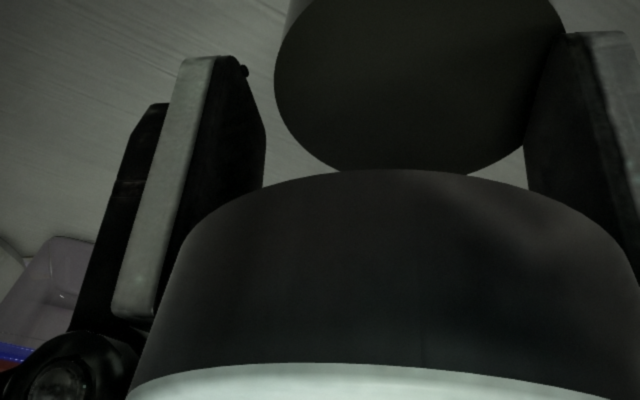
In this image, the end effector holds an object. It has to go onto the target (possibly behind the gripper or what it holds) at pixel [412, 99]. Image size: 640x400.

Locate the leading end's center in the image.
[386, 311]
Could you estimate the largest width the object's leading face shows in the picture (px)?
455
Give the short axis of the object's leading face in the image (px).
209
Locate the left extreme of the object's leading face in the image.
[193, 306]
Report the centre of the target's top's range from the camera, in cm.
6.6 cm
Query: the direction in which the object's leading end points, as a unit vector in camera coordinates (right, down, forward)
[0.10, -0.78, 0.62]
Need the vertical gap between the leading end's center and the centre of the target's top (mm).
33
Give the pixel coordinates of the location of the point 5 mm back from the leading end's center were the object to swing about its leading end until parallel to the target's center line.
[386, 364]
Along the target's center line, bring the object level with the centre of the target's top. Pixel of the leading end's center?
[386, 84]
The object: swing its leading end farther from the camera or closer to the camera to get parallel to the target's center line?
Closer
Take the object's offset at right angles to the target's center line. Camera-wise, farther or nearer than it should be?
Nearer
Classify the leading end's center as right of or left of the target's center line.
Left
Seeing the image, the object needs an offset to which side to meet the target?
The right
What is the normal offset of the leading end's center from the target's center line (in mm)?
5
